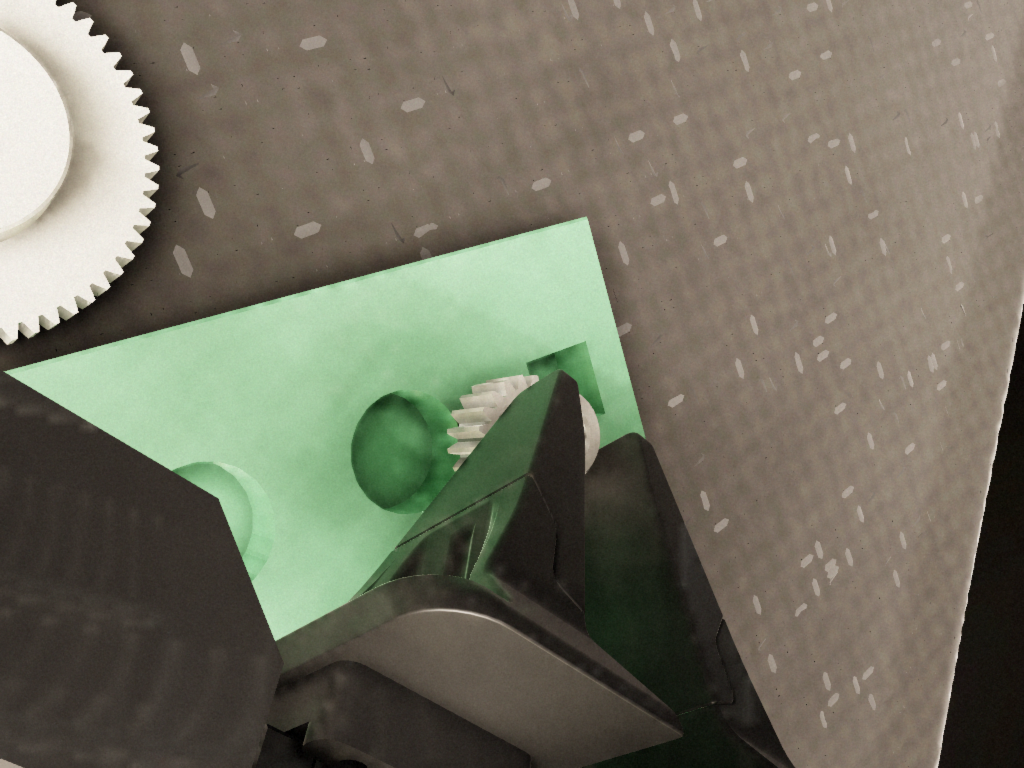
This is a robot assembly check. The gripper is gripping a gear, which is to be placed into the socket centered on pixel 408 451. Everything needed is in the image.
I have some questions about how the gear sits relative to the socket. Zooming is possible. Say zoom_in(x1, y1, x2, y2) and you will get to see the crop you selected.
zoom_in(270, 280, 660, 670)
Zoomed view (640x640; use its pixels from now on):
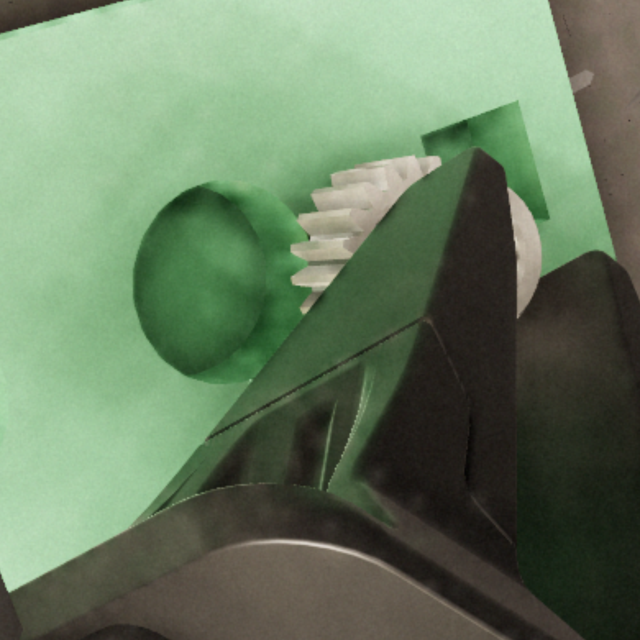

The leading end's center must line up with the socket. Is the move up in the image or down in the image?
Down

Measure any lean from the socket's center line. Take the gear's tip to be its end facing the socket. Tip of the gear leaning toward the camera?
Yes

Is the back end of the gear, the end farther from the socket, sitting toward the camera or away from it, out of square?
Away from it

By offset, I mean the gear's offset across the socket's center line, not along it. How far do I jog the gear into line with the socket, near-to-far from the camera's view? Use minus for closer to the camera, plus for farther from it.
-14.0 mm

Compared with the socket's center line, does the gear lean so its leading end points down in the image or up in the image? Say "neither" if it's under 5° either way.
neither

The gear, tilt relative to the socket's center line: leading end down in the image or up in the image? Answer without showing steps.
Down
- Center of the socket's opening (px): (227, 281)
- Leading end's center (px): (373, 262)
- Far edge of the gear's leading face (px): (451, 265)
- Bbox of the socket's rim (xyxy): [133, 180, 315, 384]
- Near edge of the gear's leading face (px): (289, 258)
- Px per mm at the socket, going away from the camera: 7.8
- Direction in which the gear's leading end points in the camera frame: [-0.59, 0.09, 0.80]
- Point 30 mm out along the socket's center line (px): (366, 288)
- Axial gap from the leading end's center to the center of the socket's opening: 9.2 mm
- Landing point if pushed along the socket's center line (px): (332, 261)
